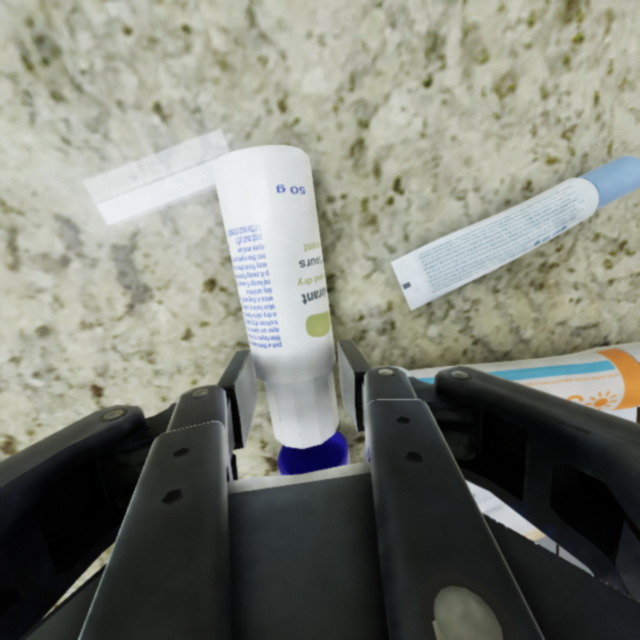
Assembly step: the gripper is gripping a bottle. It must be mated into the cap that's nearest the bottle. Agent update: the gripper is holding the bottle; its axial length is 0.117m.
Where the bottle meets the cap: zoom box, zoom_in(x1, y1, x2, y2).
zoom_in(70, 200, 450, 580)
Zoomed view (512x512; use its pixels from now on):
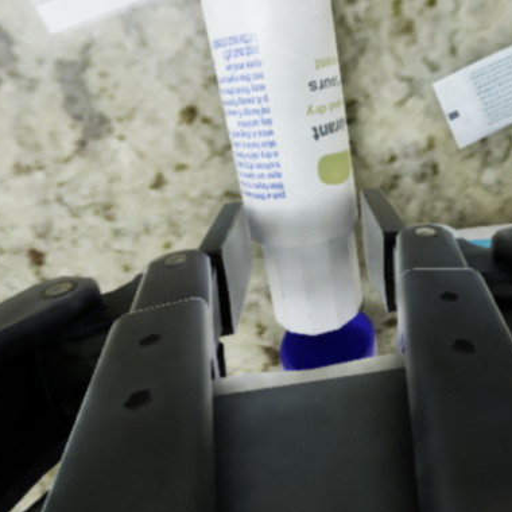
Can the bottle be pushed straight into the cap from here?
Not yet. Move the bottle 0.8 mm right and 0.5 mm away from the camera. Then guide it straight in.
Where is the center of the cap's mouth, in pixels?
(327, 338)
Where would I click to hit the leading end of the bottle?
(318, 302)
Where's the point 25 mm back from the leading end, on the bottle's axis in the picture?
(308, 242)
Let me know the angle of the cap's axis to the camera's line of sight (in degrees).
47
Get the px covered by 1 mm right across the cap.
2.6
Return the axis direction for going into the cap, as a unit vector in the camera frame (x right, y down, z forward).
[0.14, 0.94, 0.31]
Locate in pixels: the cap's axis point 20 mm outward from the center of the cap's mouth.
(319, 295)
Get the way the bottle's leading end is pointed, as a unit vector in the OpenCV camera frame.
[0.13, 0.95, 0.28]
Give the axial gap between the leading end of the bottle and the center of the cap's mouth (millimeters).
17.4
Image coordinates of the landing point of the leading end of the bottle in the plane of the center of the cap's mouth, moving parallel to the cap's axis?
(325, 339)
